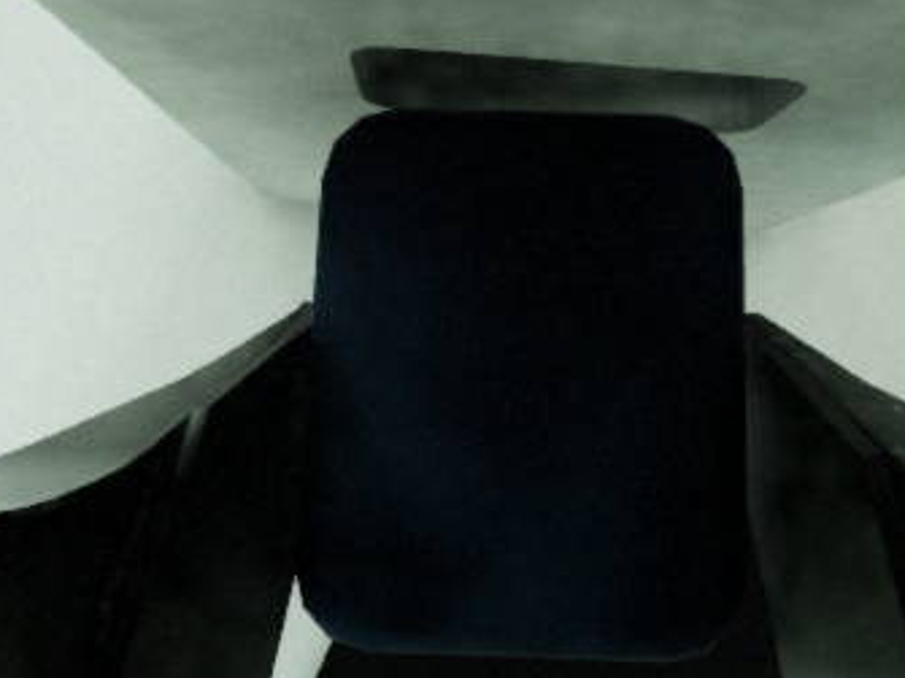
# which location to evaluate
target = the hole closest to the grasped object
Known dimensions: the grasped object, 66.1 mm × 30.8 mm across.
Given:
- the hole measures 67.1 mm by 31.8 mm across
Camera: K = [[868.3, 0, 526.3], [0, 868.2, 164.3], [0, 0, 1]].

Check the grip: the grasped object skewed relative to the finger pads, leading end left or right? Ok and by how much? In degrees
1° right

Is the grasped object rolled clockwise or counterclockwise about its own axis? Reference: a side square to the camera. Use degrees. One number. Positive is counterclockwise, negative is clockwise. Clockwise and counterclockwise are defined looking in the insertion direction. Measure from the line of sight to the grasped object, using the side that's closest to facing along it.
0

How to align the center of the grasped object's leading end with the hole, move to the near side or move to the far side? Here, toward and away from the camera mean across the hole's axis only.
Near side

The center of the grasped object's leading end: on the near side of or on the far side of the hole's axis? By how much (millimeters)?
11.6 mm to the far side

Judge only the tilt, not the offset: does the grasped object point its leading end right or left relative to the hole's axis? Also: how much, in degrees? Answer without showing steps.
1° left

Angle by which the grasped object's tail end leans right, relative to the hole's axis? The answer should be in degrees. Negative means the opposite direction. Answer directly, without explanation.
1

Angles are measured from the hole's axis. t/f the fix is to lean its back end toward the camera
true

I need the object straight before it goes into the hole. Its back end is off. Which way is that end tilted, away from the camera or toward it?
Away from the camera.

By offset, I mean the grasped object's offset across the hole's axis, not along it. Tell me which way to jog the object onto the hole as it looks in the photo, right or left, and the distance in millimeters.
Right, 6.0 millimeters

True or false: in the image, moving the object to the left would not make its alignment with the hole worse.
False

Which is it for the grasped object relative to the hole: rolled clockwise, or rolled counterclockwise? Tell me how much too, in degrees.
6° counterclockwise

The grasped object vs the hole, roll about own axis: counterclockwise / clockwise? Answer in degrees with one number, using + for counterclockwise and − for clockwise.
6
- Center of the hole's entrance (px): (572, 95)
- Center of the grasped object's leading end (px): (534, 123)
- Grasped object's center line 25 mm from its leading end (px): (529, 271)
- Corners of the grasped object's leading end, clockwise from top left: (362, 100), (707, 110), (678, 142), (389, 134)
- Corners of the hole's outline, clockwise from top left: (344, 43), (822, 81), (746, 135), (364, 107)
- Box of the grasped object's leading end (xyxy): [362, 100, 707, 142]
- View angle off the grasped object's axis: 78°
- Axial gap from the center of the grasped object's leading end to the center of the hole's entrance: 1.6 mm
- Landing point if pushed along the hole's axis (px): (534, 114)
